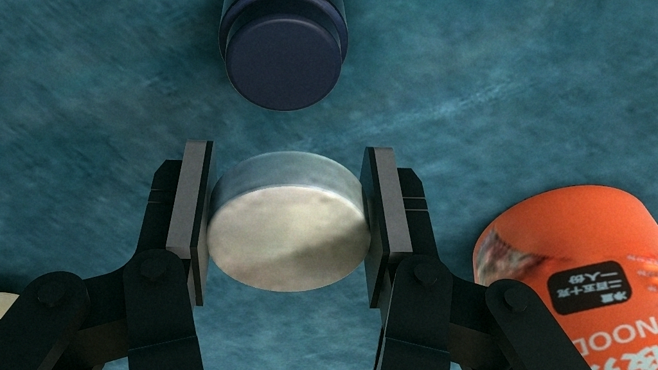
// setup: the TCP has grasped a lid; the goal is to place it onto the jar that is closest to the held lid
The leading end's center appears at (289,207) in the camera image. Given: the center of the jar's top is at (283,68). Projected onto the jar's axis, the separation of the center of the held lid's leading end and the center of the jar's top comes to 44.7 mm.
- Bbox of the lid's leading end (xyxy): [210, 148, 367, 256]
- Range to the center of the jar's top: 18.5 cm
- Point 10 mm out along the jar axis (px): (283,89)
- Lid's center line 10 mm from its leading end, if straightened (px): (289,237)
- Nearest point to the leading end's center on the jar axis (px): (282,175)
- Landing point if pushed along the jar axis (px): (289,99)

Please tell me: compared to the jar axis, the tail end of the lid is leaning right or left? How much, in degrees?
0°

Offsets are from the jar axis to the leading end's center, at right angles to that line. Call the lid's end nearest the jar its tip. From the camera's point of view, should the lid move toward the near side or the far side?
Toward the near side.

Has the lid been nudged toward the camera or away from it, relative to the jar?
Away from it
